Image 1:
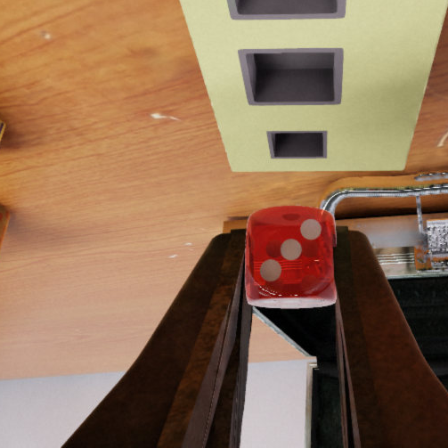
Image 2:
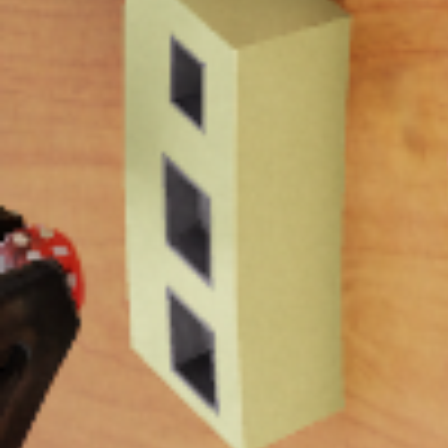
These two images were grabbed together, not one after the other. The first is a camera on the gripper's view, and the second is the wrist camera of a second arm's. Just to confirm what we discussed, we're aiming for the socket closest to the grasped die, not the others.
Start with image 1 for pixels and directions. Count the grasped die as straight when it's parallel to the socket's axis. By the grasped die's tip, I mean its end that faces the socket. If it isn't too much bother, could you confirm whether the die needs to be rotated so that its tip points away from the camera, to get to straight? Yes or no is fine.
Yes
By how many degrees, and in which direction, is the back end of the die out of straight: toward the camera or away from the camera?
7°, away from the camera
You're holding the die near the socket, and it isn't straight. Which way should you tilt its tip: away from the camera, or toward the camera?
away
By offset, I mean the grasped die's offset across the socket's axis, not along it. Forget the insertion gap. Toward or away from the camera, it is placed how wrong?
Too much toward the camera
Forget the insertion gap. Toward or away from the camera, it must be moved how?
Away from the camera
